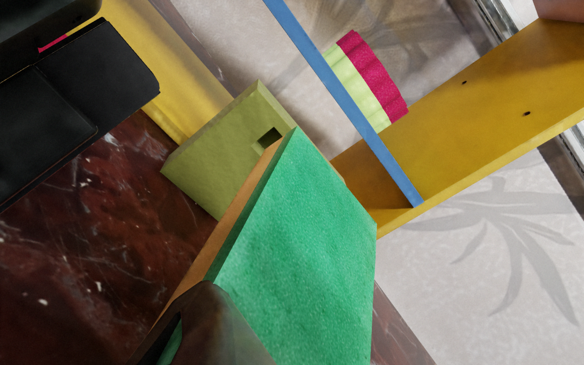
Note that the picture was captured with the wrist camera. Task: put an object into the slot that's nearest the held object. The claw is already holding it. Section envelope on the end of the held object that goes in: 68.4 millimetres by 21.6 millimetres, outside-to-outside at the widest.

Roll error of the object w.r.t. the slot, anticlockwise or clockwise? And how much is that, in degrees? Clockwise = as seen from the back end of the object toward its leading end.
1° anticlockwise
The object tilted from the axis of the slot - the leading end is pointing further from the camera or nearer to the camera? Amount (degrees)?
1° nearer
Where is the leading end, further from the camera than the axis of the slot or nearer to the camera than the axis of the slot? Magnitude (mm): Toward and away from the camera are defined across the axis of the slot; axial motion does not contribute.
28.9 mm nearer
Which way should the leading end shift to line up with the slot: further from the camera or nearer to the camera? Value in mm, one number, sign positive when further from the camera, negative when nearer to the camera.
+28.9
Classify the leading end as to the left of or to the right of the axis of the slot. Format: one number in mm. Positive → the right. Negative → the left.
+17.1
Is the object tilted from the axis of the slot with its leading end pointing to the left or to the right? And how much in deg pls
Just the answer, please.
17° right
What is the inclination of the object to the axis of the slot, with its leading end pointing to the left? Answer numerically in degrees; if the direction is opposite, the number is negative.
-17
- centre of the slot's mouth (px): (292, 168)
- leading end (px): (323, 186)
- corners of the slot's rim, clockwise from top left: (250, 145), (273, 126), (330, 190), (307, 205)
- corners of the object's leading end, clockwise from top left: (265, 147), (297, 125), (377, 223), (344, 237)
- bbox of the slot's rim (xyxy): [250, 126, 330, 205]
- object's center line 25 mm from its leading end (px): (314, 216)
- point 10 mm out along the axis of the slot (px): (292, 175)
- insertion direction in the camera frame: [-0.05, -0.50, 0.86]
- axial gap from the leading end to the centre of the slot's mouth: 79.6 mm
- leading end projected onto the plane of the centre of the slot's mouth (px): (308, 129)
